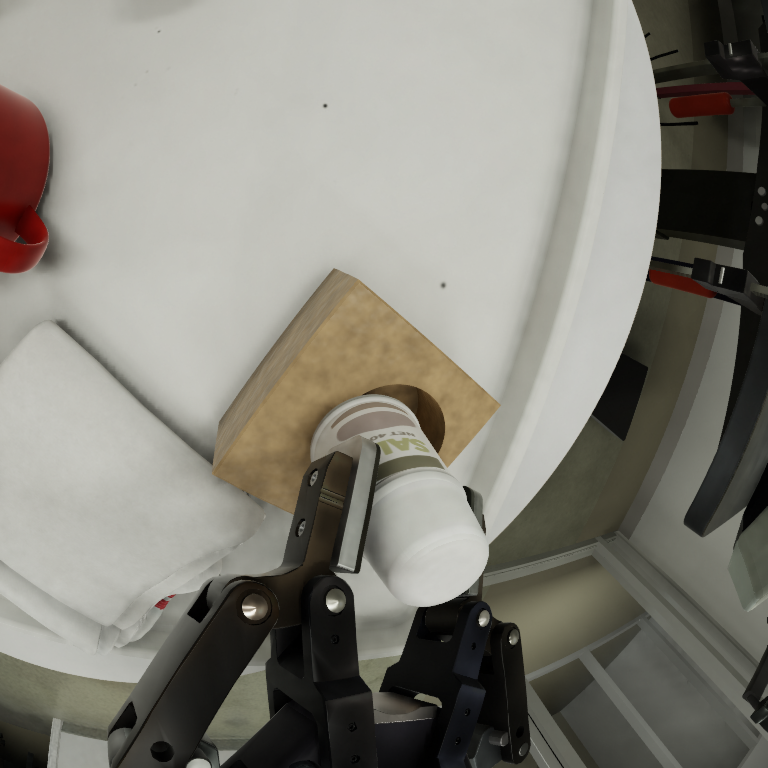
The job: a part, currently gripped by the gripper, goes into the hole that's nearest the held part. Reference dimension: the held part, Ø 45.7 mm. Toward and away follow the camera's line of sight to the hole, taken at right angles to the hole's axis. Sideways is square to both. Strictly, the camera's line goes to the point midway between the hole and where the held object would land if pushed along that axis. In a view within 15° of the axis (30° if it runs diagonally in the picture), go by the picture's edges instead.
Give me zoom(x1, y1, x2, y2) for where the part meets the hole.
zoom(190, 280, 560, 650)
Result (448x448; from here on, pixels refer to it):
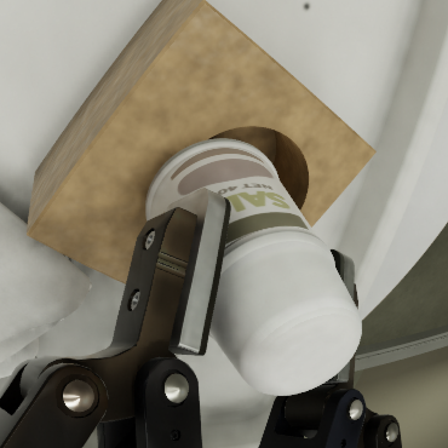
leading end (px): (213, 202)
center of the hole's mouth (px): (242, 195)
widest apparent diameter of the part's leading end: 138 px
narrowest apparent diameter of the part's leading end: 114 px
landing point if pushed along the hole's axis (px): (212, 200)
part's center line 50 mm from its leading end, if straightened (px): (268, 303)
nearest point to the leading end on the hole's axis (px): (243, 197)
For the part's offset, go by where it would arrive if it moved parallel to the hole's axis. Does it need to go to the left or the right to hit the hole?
right
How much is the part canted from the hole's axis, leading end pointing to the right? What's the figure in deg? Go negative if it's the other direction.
-1
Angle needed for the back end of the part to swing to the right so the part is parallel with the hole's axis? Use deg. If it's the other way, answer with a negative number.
-1
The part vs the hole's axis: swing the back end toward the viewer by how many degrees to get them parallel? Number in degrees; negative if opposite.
-1
